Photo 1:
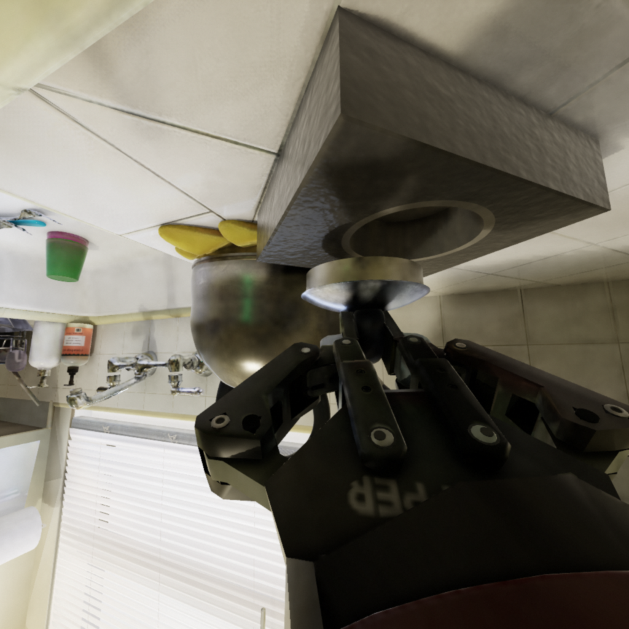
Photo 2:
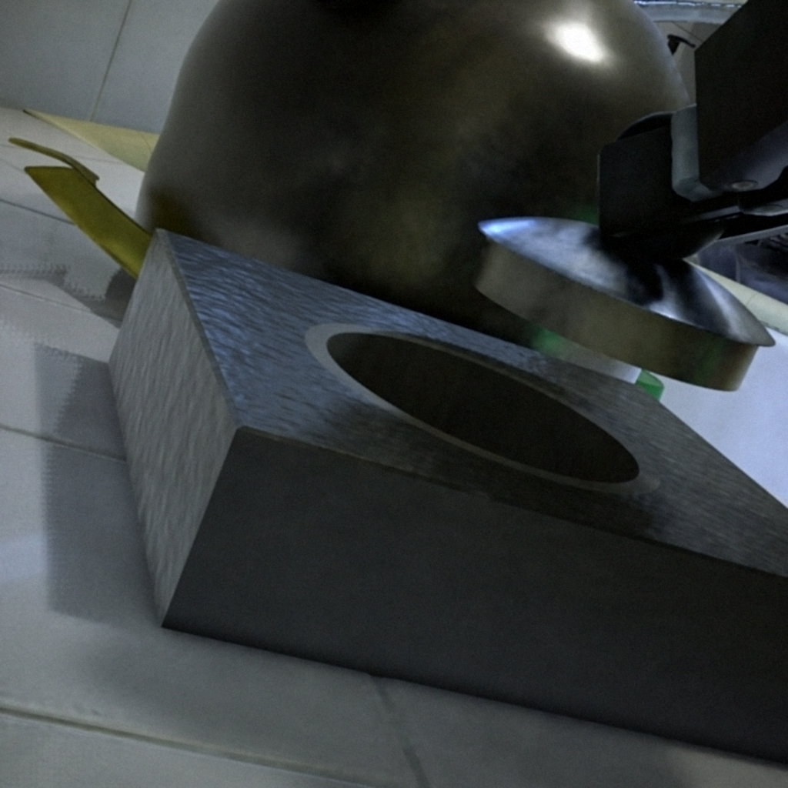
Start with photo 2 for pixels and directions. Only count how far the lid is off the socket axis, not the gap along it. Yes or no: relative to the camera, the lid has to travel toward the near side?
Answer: Yes
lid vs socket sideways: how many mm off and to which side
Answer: 18.9 mm, right
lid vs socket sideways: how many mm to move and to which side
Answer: 18.9 mm, left
